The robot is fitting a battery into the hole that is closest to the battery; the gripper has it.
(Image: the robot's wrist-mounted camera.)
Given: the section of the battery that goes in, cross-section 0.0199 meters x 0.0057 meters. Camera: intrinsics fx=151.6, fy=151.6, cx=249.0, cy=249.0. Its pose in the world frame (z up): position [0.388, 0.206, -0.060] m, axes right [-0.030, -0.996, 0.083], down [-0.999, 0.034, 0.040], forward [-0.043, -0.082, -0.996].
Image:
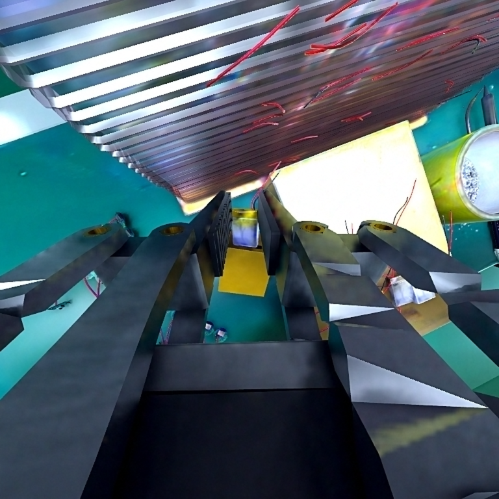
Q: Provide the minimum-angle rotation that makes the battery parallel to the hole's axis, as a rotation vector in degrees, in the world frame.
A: [4, 0, -9]
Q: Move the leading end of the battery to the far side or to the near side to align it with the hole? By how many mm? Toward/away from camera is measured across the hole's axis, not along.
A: Far side, 3.9 mm
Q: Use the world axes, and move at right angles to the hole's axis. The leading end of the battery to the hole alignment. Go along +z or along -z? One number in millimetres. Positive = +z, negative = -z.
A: -3.3
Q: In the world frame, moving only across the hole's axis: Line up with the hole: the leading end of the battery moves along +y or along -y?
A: -y
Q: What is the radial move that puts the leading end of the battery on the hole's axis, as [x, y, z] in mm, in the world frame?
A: [0.9, -3.8, -3.3]
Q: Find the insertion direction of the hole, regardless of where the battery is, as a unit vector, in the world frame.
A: [-0.89, 0.16, -0.43]
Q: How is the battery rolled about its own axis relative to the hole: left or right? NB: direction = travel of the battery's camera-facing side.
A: Left
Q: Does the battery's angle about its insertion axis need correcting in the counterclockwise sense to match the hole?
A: Yes.
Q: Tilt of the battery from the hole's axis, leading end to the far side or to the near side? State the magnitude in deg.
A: Far side, 2°
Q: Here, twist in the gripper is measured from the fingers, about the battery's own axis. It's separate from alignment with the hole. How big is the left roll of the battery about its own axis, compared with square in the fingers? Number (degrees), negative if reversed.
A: 15
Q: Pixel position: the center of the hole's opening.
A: (249, 245)
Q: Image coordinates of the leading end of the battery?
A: (245, 245)
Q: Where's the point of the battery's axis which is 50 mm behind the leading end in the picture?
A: (244, 176)
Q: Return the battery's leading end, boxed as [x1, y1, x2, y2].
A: [232, 242, 258, 248]
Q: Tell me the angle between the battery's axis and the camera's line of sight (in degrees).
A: 63°
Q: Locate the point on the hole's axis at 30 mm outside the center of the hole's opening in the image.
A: (256, 210)
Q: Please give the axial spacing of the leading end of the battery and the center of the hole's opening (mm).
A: 1.7 mm
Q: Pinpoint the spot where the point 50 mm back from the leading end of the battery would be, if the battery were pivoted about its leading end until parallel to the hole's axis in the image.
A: (257, 178)
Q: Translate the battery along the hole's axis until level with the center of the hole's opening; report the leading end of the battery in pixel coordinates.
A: (245, 247)
